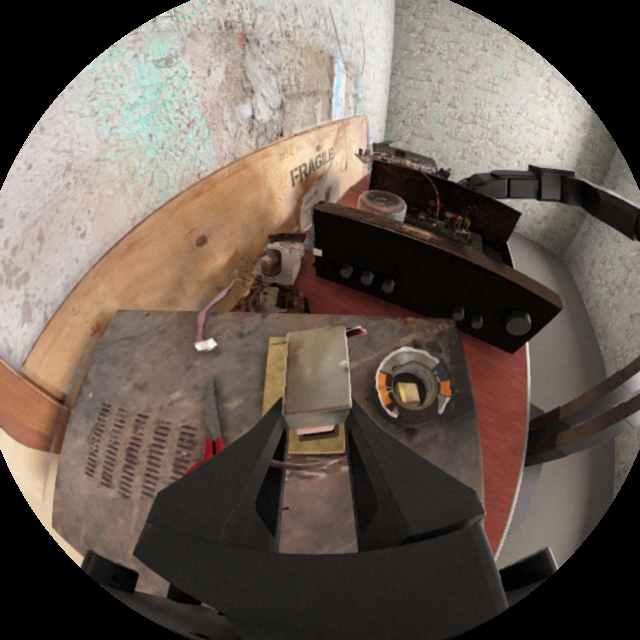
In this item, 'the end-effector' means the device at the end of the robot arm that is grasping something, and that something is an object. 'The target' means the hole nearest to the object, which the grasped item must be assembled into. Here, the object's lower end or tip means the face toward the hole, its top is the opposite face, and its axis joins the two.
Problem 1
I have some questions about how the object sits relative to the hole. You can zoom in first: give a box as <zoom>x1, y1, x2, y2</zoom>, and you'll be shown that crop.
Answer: <zoom>250, 350, 380, 480</zoom>
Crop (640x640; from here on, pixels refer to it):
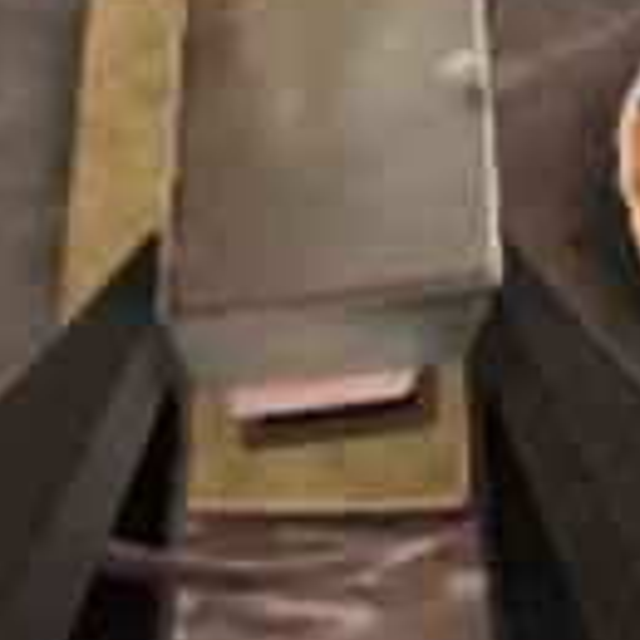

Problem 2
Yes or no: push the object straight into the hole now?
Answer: No. Move the object 2.2 mm right and 3.3 mm up in the image. Then slide it straight in.
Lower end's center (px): (320, 267)
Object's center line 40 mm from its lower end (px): (310, 135)
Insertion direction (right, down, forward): [-0.01, 0.59, 0.81]
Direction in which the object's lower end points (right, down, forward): [0.00, 0.62, 0.79]
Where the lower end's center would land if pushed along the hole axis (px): (322, 313)
